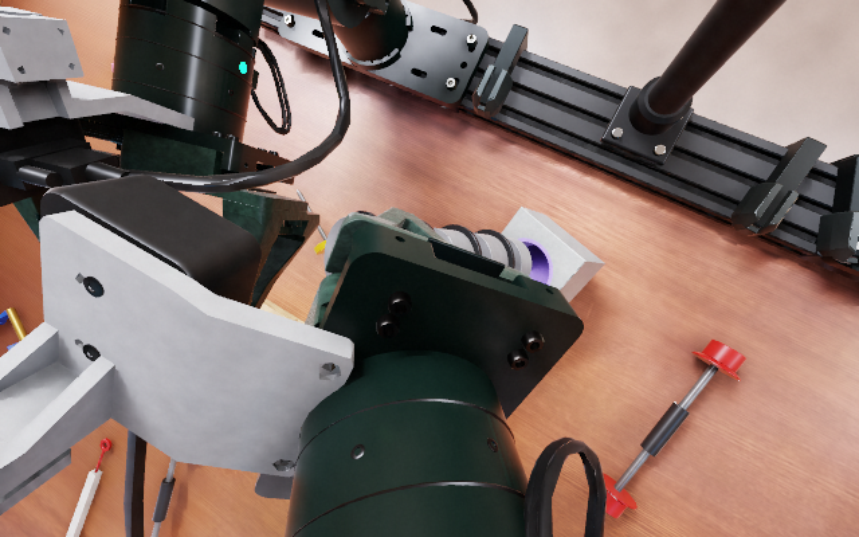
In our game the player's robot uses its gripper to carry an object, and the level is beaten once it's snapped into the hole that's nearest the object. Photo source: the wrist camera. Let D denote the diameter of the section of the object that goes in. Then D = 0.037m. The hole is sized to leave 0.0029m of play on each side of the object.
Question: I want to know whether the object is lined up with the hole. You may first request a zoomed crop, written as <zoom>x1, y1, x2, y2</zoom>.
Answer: <zoom>460, 180, 600, 320</zoom>
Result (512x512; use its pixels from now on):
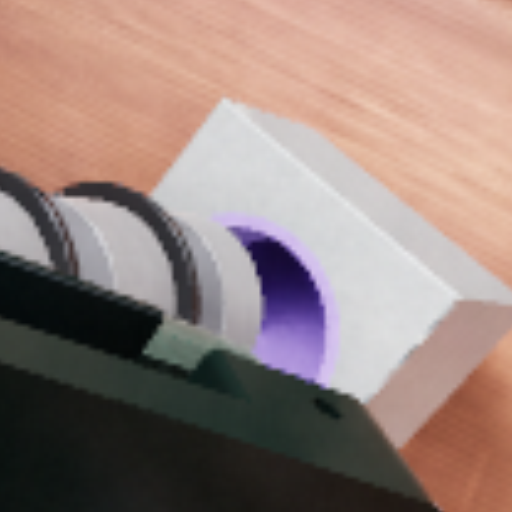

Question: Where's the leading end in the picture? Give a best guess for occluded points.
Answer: [175, 309]

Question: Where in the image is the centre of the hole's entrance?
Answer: [223, 332]

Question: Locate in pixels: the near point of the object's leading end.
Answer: [262, 314]

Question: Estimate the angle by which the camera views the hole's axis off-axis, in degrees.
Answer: 27

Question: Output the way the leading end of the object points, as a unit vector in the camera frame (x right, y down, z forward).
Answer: [0.71, 0.01, 0.70]

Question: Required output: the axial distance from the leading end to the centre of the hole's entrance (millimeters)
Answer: 18.1

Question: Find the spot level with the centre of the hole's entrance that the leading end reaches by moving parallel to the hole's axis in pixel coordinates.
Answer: [220, 312]

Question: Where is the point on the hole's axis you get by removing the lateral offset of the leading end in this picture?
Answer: [178, 330]

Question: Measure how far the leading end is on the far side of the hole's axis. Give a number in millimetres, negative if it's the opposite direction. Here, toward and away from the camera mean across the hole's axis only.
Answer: 0.9

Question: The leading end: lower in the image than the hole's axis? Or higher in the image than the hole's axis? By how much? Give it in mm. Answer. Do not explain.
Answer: 4.0 mm higher

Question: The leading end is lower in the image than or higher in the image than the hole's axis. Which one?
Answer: Higher
